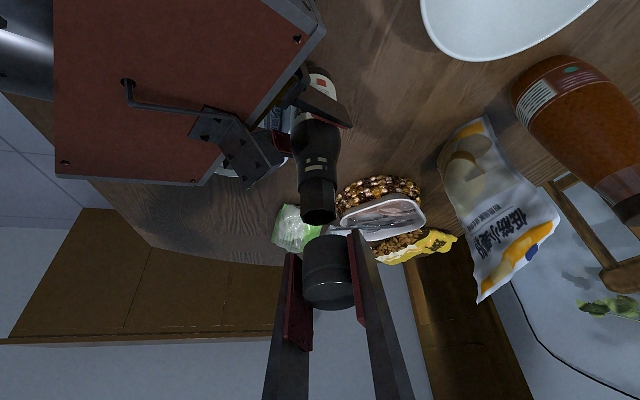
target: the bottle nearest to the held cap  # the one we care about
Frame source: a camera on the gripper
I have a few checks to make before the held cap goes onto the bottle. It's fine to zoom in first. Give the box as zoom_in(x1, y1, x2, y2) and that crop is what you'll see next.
zoom_in(230, 160, 430, 360)
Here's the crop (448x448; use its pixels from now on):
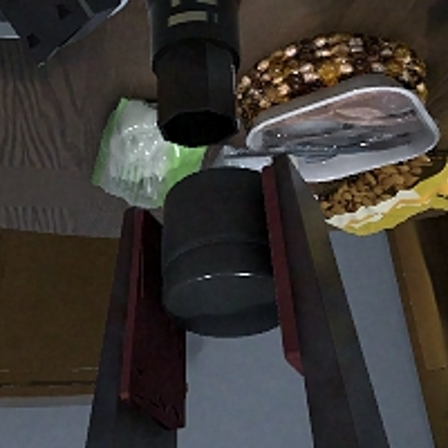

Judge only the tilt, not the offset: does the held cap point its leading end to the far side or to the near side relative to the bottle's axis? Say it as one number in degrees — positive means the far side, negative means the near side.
15

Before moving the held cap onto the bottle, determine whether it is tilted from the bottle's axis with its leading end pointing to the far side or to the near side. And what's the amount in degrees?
Far side, 15 deg

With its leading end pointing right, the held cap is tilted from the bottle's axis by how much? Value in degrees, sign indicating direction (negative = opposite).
0

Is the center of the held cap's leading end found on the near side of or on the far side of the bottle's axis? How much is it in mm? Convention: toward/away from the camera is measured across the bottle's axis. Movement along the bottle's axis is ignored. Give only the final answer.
Near side, 15 mm

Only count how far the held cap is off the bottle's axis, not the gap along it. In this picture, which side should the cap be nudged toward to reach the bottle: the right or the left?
It should be nudged toward the left.

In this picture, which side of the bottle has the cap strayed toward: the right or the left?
It has strayed toward the right.
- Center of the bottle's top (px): [199, 129]
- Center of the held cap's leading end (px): [225, 206]
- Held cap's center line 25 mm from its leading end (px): [231, 301]
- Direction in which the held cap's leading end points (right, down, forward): [-0.02, -0.67, 0.74]
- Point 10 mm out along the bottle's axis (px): [200, 158]
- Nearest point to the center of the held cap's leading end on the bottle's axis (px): [203, 226]
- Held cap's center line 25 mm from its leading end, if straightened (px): [232, 311]
